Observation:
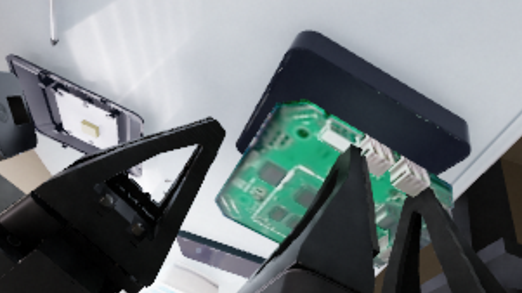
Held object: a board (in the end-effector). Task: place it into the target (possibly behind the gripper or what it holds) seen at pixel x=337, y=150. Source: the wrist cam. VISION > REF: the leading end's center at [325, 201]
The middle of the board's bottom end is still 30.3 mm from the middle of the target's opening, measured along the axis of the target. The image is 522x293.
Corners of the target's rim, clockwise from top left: [294, 42], [476, 150], [364, 218], [233, 150]
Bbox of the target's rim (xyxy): [233, 42, 476, 218]
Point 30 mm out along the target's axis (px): [325, 193]
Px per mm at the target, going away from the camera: 1.0
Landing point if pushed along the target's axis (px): [337, 157]
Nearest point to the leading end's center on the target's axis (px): [325, 194]

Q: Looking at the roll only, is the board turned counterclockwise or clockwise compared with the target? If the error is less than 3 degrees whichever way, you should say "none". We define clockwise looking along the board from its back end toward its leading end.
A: none

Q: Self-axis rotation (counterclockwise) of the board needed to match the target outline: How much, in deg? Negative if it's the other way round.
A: 1

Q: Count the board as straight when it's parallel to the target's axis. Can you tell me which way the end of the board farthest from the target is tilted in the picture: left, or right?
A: Right

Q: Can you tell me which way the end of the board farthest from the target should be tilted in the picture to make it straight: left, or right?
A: Left

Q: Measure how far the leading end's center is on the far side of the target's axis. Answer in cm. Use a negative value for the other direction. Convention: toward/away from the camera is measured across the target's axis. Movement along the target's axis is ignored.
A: 0.7

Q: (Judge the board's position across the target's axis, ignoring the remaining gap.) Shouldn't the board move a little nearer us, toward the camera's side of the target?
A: Yes

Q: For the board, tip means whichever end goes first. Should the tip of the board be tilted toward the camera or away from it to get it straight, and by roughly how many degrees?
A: Toward the camera, 11°

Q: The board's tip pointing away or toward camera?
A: away
